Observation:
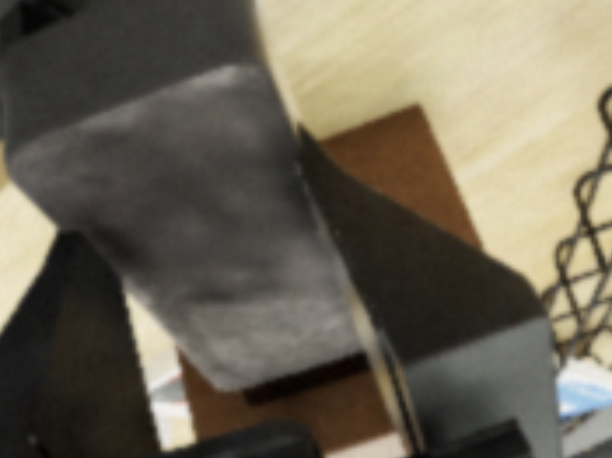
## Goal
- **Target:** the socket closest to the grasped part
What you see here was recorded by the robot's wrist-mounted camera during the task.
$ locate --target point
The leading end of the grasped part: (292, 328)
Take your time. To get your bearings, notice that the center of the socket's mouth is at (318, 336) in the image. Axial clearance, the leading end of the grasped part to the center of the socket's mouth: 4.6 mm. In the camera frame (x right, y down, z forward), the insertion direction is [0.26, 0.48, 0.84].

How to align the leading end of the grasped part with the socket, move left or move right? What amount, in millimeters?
Right, 6.9 mm
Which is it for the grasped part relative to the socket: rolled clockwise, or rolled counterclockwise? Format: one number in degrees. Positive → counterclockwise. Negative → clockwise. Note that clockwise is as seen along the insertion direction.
1
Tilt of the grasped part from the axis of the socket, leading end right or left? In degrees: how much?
Left, 1°
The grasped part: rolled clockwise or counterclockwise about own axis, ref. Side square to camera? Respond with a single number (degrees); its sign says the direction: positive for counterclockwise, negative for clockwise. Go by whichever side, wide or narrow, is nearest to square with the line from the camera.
-16
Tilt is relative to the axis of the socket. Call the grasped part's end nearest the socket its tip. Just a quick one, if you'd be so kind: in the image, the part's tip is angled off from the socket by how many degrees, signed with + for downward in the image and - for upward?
+4°
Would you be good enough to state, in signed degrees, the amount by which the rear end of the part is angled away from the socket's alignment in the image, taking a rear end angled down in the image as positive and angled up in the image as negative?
-4°
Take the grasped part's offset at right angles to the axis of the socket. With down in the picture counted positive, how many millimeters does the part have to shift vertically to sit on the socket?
1.7 mm
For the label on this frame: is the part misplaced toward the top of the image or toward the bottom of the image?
Top
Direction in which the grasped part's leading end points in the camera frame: [0.24, 0.54, 0.81]
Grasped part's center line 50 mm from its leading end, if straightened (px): (239, 266)
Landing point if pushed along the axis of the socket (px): (296, 333)
